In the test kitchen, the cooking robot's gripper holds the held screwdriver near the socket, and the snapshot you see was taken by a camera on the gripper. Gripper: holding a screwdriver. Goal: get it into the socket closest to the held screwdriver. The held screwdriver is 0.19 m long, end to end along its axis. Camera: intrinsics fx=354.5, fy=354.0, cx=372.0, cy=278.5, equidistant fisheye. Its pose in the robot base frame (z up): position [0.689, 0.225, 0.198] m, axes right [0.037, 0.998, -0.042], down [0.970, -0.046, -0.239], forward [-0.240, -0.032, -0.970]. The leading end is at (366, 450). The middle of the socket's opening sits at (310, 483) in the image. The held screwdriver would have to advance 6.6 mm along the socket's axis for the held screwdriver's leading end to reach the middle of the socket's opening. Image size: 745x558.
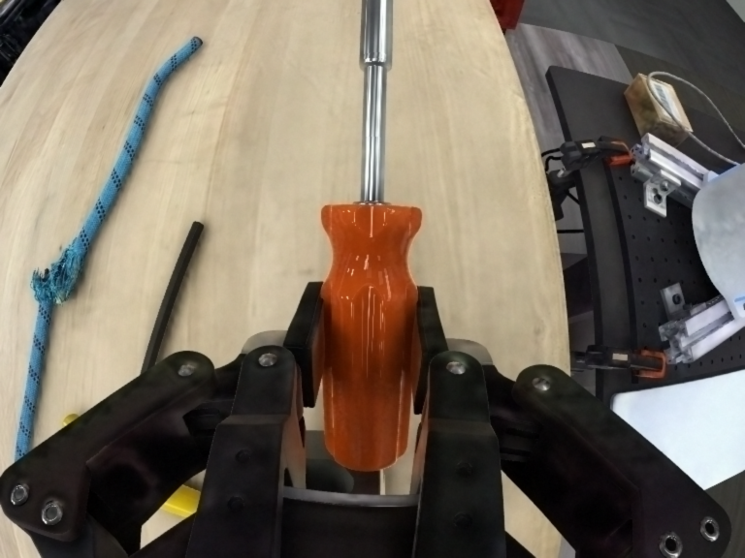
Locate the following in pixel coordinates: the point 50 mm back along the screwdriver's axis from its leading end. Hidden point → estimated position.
(368, 322)
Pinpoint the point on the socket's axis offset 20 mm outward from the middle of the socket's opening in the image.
(302, 439)
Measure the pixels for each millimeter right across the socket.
2.8
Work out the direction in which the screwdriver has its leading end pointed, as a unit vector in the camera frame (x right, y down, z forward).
[-0.02, 0.98, 0.19]
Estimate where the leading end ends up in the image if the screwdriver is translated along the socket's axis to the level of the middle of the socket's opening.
(367, 464)
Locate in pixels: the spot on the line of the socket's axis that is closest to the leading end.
(307, 469)
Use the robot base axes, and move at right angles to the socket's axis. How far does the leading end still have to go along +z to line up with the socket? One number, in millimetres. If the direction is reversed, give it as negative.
10.4
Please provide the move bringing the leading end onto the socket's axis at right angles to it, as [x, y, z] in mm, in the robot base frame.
[4.5, -19.5, 10.4]
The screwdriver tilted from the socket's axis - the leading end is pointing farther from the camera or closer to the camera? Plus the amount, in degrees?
farther, 2°
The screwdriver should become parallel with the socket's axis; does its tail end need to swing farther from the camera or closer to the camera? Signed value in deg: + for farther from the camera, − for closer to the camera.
2
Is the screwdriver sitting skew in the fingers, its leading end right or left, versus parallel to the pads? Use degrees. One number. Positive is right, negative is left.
0
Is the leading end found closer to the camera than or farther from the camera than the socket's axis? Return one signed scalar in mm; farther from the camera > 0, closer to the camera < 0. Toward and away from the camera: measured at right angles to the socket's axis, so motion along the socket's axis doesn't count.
7.5
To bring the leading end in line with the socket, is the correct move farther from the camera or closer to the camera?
closer
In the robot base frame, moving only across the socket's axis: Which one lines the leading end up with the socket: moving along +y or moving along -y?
-y
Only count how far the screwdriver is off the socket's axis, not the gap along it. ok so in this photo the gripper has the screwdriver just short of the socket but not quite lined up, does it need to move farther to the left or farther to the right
farther to the left
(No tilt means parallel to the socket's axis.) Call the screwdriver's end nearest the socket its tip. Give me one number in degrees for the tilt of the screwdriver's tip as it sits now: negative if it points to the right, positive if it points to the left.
+4°
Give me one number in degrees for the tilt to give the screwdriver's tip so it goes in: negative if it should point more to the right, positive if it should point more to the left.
-4°
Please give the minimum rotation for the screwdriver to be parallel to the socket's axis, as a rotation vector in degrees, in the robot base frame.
[2, -1, 4]
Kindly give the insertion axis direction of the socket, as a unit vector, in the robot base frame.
[0.92, 0.00, -0.40]
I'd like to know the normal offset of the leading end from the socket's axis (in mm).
22.5 mm
